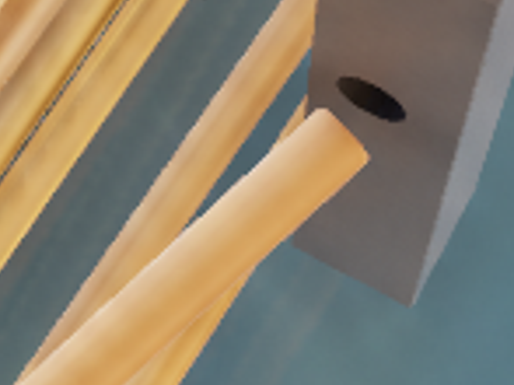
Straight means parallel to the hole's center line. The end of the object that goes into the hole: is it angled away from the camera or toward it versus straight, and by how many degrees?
Toward the camera, 14°
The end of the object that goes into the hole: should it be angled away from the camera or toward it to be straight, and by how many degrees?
Away from the camera, 14°
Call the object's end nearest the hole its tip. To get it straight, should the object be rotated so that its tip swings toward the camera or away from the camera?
Away from the camera
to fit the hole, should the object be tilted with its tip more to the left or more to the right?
left
